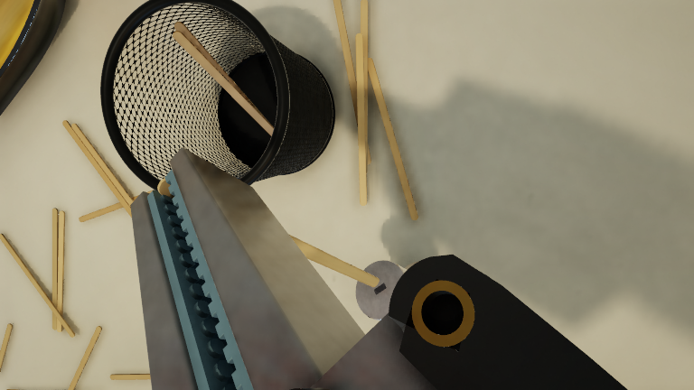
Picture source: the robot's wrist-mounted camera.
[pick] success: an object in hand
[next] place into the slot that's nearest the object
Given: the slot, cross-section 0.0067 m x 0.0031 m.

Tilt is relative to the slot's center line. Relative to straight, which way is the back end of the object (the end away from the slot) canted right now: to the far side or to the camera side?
Camera side
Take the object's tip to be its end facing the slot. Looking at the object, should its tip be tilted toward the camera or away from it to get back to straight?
toward
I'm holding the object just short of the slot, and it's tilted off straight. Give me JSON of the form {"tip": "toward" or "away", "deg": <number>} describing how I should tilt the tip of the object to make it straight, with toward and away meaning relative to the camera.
{"tip": "toward", "deg": 2}
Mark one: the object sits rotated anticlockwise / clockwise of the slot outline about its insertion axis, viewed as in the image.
anticlockwise
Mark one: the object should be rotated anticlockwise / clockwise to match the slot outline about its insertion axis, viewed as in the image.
clockwise
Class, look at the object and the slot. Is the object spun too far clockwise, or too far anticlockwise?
anticlockwise
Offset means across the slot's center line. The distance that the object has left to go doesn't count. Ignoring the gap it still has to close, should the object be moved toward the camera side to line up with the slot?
No
